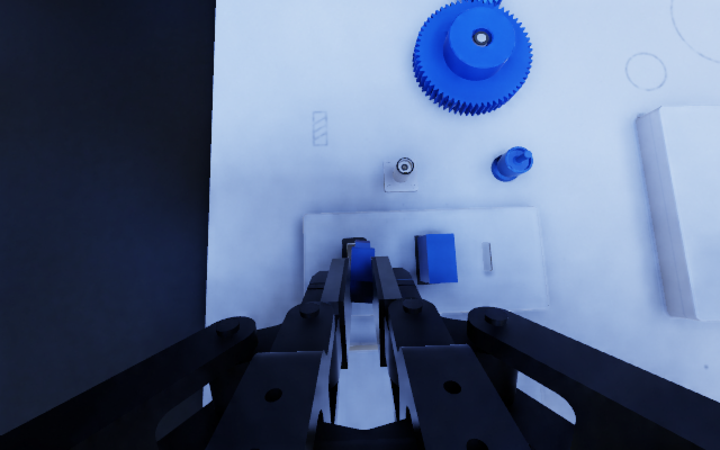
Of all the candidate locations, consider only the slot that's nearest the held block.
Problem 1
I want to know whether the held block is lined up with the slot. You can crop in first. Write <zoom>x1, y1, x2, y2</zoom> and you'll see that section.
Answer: <zoom>300, 200, 420, 320</zoom>
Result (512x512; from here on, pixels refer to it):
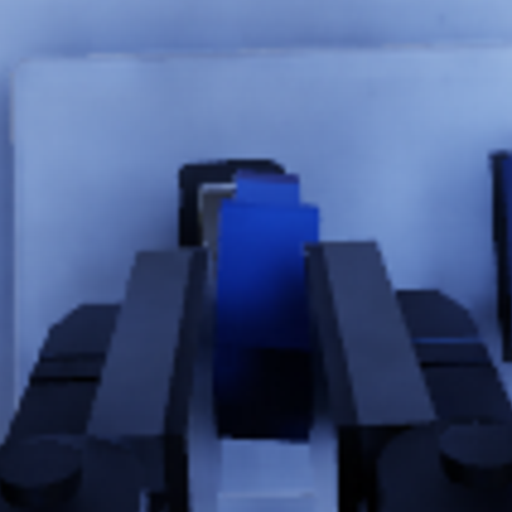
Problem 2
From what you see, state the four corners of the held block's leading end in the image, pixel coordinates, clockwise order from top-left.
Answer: (236, 170), (299, 174), (285, 326), (225, 322)
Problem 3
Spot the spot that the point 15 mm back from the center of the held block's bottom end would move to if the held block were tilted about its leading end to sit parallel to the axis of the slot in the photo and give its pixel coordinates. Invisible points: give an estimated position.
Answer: (263, 248)
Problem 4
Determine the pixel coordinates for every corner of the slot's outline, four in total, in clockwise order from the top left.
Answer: (198, 183), (264, 181), (271, 355), (203, 358)
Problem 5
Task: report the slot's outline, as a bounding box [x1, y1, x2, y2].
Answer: [198, 181, 271, 358]
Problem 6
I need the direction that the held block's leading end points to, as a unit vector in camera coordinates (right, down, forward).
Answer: [0.00, -0.38, 0.93]
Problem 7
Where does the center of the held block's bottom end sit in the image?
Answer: (261, 250)
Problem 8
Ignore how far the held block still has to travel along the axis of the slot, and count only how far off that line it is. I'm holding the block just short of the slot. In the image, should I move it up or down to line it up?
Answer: down
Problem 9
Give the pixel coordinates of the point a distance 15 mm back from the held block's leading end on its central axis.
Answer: (262, 326)
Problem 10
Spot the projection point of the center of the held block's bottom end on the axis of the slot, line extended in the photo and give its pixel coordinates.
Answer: (234, 269)
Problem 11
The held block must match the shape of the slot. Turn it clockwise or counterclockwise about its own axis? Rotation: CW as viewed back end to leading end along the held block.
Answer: counterclockwise
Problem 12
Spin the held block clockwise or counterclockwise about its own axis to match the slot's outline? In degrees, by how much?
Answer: 6° counterclockwise
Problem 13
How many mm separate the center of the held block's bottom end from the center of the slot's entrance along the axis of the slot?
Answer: Can't tell exactly when looking along the axis: roughly 0 to 12 mm. A side view would settle it.
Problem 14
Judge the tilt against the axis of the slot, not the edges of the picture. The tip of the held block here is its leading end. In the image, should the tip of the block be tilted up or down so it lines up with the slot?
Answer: down
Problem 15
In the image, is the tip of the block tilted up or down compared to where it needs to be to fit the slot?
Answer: up
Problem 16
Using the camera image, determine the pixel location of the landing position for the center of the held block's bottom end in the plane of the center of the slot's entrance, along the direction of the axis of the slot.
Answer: (260, 251)
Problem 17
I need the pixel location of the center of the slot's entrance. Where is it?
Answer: (234, 269)
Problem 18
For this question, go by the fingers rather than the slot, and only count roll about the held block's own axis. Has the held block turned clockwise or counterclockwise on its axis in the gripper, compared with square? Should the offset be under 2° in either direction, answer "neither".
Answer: clockwise
